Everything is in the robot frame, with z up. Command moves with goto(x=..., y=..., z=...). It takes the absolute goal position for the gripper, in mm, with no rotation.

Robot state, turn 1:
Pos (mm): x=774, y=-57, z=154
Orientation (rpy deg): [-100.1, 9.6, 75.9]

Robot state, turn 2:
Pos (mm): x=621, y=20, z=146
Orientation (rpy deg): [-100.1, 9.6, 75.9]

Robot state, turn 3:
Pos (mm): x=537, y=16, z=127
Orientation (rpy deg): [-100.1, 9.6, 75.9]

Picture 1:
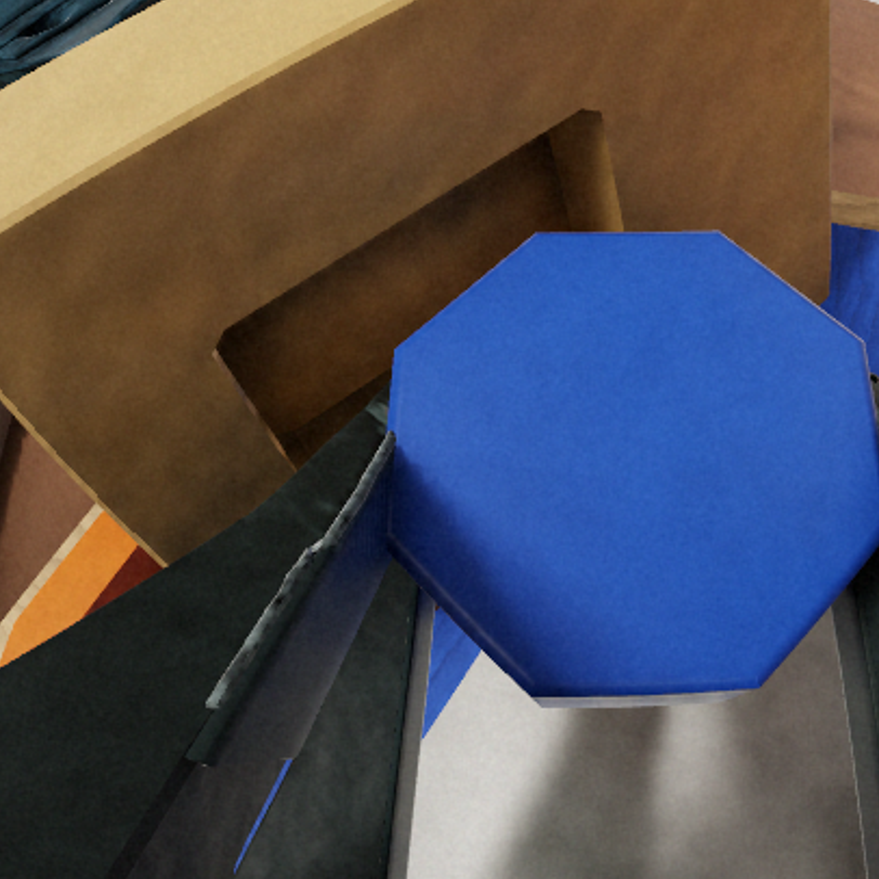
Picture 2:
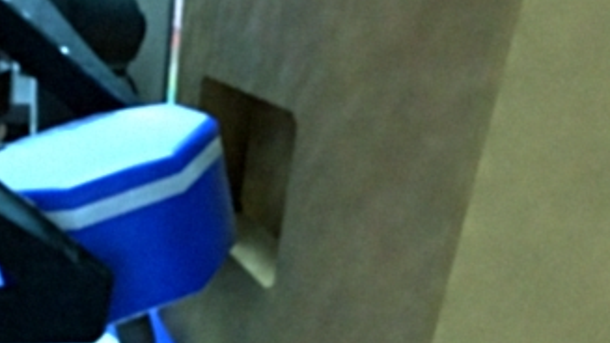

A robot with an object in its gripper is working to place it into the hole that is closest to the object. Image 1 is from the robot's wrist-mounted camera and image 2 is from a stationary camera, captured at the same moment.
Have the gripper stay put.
goto(x=537, y=16, z=127)

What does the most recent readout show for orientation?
[-100.1, 9.6, 75.9]
